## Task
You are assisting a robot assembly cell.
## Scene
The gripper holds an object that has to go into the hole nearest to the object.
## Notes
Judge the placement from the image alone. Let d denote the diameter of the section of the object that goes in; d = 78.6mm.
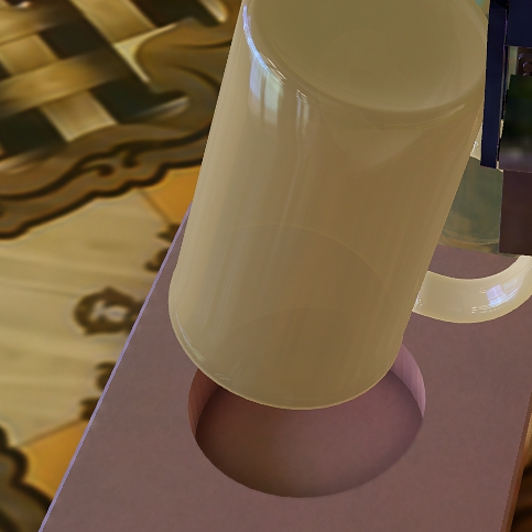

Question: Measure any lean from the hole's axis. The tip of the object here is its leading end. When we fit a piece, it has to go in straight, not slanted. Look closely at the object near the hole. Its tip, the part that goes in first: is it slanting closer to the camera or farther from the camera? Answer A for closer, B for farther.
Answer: B

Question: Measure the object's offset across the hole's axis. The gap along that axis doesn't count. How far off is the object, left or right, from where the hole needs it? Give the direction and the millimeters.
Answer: 4.1 mm left

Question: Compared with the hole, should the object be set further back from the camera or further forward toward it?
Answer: Further forward

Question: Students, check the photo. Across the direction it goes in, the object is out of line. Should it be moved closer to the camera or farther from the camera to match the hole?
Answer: Closer

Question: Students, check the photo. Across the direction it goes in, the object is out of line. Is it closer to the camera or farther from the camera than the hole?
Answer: Farther

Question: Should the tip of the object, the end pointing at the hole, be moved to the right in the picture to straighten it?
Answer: Yes
